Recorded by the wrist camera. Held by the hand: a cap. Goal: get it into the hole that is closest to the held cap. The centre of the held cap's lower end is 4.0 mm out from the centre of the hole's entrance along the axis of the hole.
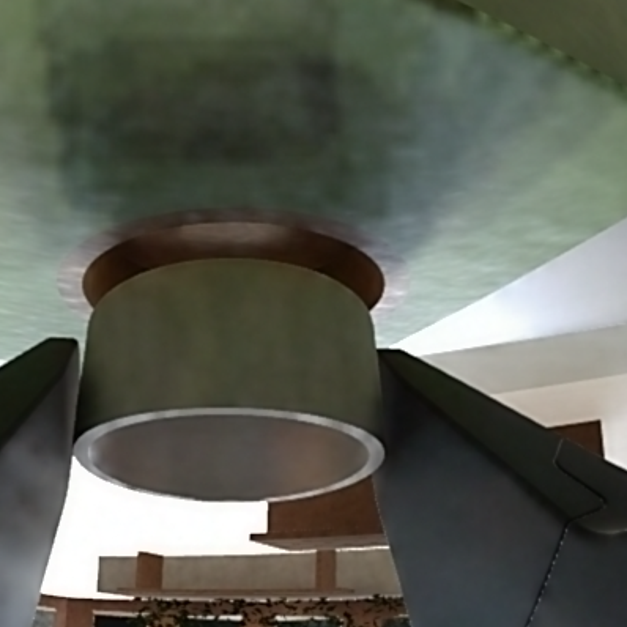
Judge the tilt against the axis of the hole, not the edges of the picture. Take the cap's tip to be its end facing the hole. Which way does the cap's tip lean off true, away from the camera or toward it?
Away
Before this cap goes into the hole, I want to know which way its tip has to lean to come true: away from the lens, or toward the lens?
Toward the lens
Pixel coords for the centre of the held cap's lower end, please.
x=231, y=324
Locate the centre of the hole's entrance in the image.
x=234, y=297
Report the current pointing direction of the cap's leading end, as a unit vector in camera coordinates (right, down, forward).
[0.07, -0.86, 0.50]
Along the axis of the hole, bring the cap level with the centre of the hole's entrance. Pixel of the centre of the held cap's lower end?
x=231, y=297
